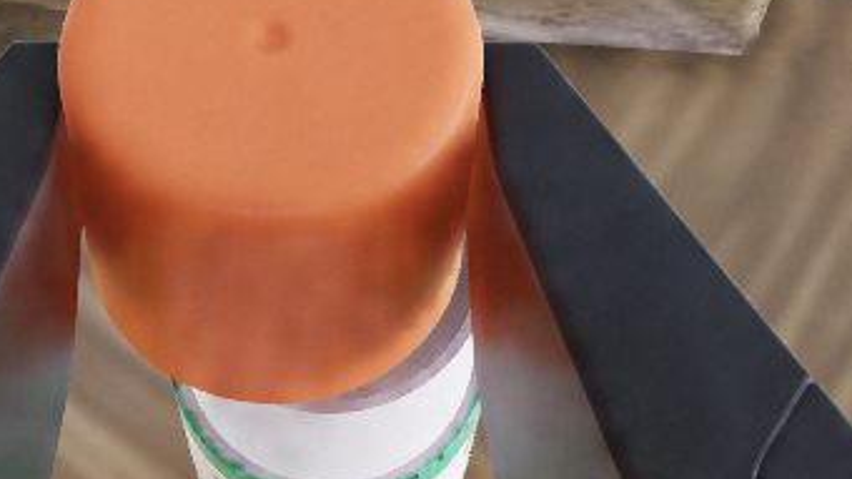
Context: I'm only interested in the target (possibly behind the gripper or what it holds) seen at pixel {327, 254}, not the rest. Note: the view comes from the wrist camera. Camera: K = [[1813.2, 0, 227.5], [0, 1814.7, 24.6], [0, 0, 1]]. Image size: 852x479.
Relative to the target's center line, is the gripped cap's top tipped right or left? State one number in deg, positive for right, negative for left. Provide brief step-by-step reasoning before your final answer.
Lower end at (274, 233)
20 mm back along its center line: (270, 65)
If it were straight, that would be at (264, 111)
The difference has a component of 7.1 px right
At about 16.64 px/mm, that's 7.1 / 16.64 = 0.4 mm
Its top leans asin(0.4 / 20) = 1° that way, so its lower end points left
Final answer: 1

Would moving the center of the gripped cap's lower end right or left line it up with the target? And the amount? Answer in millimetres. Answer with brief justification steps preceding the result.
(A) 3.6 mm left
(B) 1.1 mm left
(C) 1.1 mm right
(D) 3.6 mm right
Lower end at (274, 233), target at (327, 254)
Gap along the axis ≈ 3.0 mm
Pushed straight on, it lands at (276, 249)
Its miss has a component of 50.8 px left
Scale that way ≈ 14.15 px/mm
Offset = 50.8 / 14.15 = 3.6 mm
Final answer: D

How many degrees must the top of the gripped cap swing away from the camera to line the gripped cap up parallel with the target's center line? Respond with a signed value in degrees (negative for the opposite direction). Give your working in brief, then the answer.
Lower end at (274, 233)
20 mm back along its center line: (270, 65)
If it were straight, that would be at (264, 111)
The difference has a component of 47.2 px away from the camera
At about 15.0 px/mm, that's 47.2 / 15.0 = 3.1 mm
Its top leans asin(3.1 / 20) = 9° that way, so its lower end points towards the camera
Final answer: -9

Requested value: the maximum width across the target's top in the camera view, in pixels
326 px

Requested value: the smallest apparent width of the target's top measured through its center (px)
306 px

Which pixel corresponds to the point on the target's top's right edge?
(491, 247)

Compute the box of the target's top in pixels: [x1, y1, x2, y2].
[165, 106, 491, 414]

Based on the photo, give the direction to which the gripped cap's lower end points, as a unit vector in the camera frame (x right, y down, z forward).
[0.03, 0.60, 0.80]

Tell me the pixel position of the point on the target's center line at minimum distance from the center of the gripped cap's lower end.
(327, 238)
